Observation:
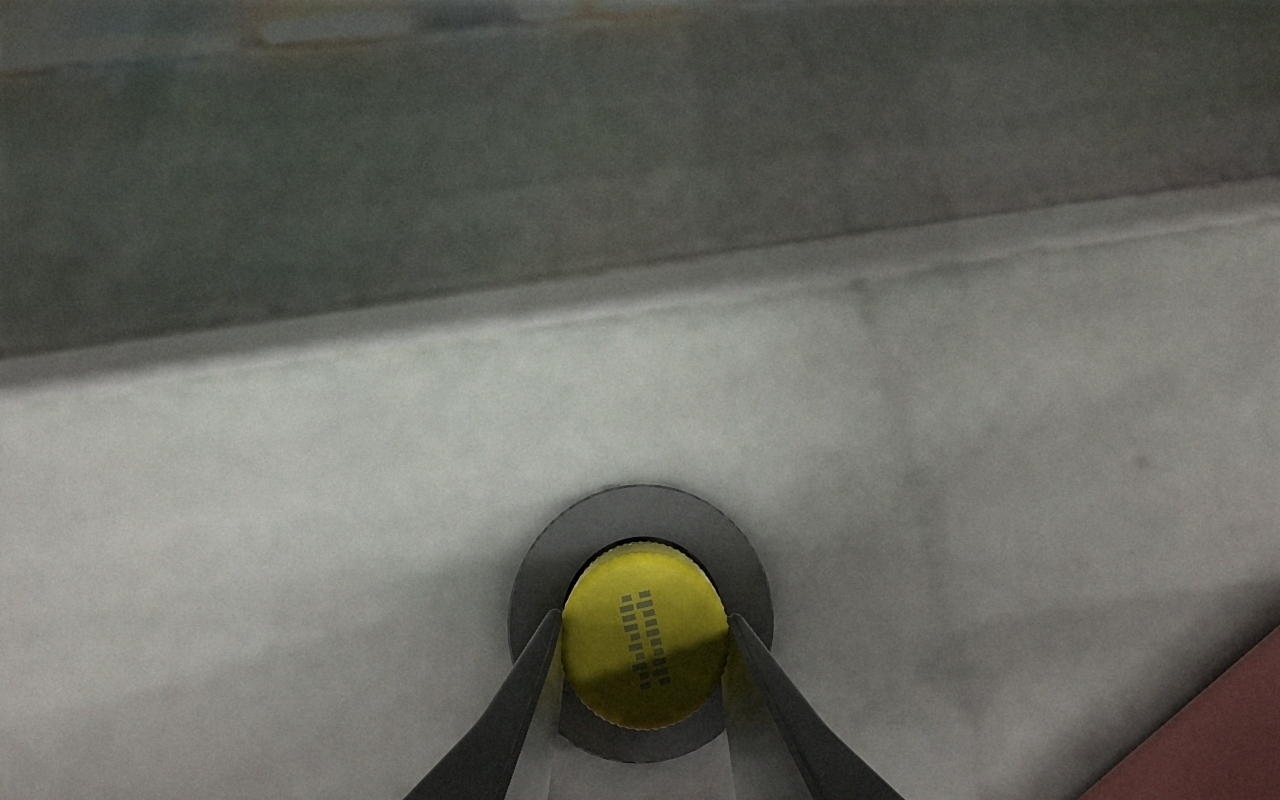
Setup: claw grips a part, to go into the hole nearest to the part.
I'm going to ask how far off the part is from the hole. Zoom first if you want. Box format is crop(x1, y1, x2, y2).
crop(540, 410, 860, 730)
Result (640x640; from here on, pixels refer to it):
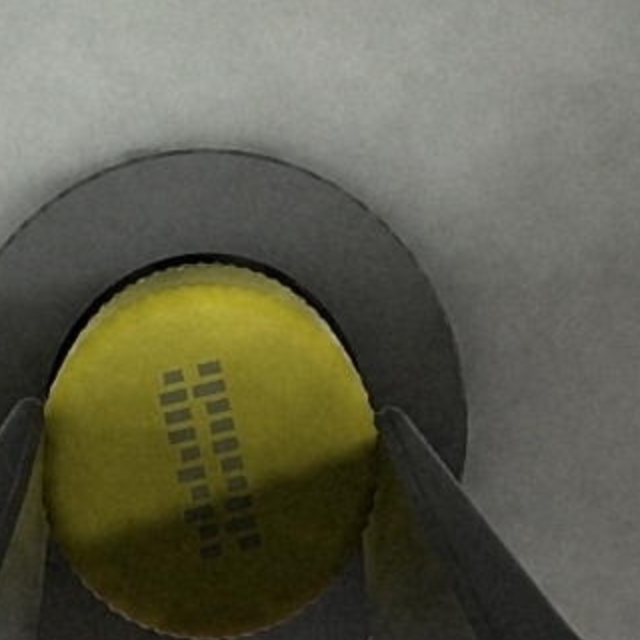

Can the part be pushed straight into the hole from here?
Not yet. Swing the part's back end 5° right, pivoting on its leading end. Then guide it straight in.
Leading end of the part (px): (206,416)
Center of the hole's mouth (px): (206,419)
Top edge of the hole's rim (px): (206,252)
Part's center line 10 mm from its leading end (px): (207,438)
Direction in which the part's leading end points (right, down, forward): [0.00, 0.14, 0.99]
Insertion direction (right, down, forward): [-0.09, 0.15, 0.98]

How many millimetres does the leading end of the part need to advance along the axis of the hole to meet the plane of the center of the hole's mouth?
Can't tell exactly from nearly end-on: roughly 0 to 8 mm. A side view would help.
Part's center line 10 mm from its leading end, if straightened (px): (216,436)
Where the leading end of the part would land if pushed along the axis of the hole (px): (205,413)
